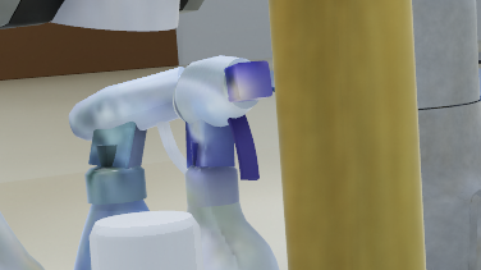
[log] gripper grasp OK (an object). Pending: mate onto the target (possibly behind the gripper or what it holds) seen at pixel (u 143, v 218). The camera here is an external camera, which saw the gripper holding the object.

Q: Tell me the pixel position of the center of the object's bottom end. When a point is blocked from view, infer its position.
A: (103, 18)
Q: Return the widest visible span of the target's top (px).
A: 104
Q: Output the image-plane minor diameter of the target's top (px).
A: 16
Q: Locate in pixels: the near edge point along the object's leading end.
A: (102, 29)
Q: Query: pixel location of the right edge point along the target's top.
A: (195, 214)
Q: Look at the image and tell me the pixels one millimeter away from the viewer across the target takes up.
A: 1.0
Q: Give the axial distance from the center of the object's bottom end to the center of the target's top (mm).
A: 32
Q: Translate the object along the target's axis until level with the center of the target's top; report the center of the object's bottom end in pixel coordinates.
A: (123, 229)
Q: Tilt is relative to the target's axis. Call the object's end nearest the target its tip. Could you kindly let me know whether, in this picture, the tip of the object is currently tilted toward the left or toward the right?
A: The tip is tilted toward the left.
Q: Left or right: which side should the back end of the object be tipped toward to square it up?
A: Left
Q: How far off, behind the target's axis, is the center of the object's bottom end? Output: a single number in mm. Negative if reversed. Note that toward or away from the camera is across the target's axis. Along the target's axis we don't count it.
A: -9
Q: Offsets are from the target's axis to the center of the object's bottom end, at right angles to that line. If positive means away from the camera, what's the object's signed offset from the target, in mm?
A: -9 mm
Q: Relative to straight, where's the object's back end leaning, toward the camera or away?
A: It's leaning toward the camera.
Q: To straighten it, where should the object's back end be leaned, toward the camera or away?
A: It should be leaned away from the camera.
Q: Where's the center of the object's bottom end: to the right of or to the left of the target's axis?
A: Left
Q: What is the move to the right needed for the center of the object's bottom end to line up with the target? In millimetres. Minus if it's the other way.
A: 3
